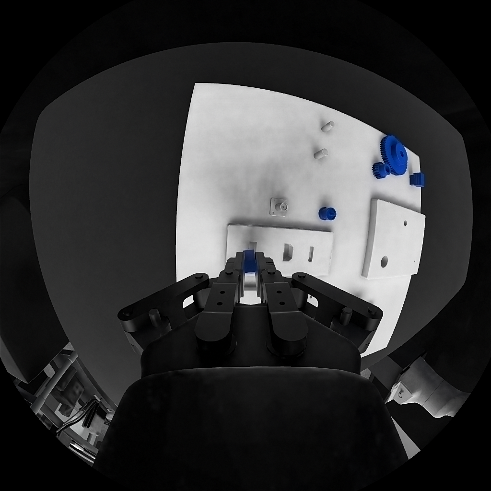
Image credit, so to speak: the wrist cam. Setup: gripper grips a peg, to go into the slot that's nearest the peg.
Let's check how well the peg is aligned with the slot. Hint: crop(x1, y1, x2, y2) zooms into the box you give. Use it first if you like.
crop(190, 210, 290, 310)
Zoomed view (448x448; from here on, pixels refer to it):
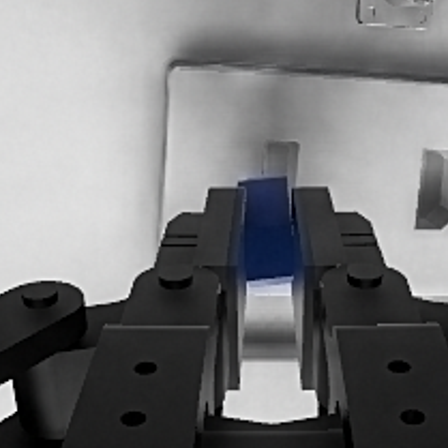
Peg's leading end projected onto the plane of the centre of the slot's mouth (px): (262, 211)
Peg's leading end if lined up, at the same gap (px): (285, 192)
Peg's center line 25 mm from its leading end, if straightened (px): (292, 253)
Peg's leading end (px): (268, 219)
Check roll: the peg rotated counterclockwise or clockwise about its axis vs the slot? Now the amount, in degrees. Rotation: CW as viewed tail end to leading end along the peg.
Counterclockwise, 11°
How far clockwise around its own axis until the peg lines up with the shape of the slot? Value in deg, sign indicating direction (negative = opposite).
11
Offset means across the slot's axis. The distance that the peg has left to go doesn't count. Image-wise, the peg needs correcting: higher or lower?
Higher
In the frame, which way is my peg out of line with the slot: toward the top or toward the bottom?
bottom
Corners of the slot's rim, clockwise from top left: (265, 139), (299, 141), (292, 229), (258, 229)
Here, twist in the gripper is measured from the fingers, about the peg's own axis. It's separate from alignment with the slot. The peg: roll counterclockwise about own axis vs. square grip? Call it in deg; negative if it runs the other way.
7
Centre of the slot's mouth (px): (279, 185)
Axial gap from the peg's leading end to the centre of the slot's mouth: 7.2 mm
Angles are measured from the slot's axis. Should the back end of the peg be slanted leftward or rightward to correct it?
It should be slanted rightward.
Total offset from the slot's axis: 6.8 mm
